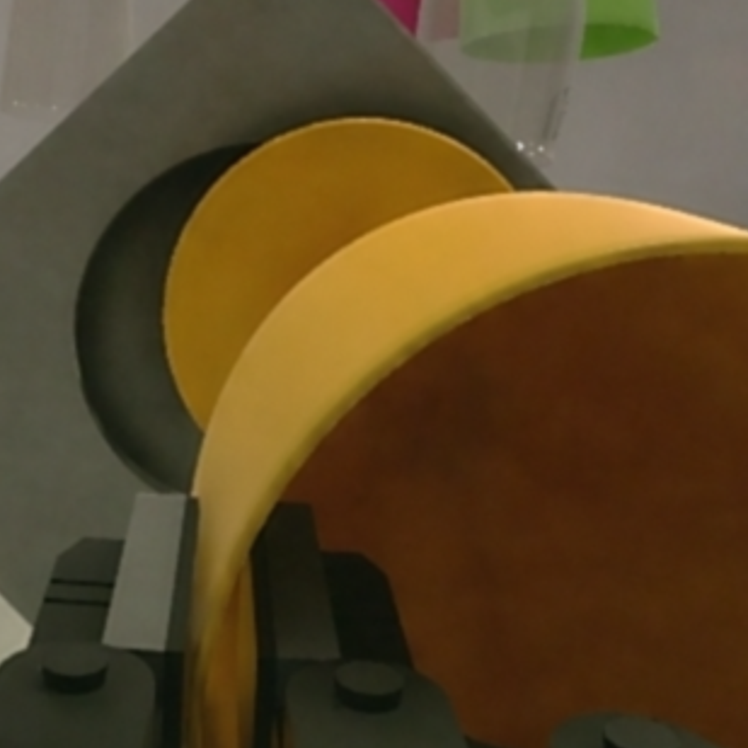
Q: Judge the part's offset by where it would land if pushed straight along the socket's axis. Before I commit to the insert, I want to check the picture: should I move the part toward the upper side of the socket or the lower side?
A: Move it toward the lower side in the picture.
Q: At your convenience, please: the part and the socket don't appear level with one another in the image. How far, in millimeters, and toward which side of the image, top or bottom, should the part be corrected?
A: Toward the bottom, 5 mm
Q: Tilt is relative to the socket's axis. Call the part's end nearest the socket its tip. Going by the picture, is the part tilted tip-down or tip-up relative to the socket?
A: tip-up
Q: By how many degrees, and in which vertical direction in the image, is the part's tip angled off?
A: 4° up
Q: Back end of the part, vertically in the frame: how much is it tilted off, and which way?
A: 4°, down
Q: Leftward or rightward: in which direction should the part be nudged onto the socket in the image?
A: Leftward
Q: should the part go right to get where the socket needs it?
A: no
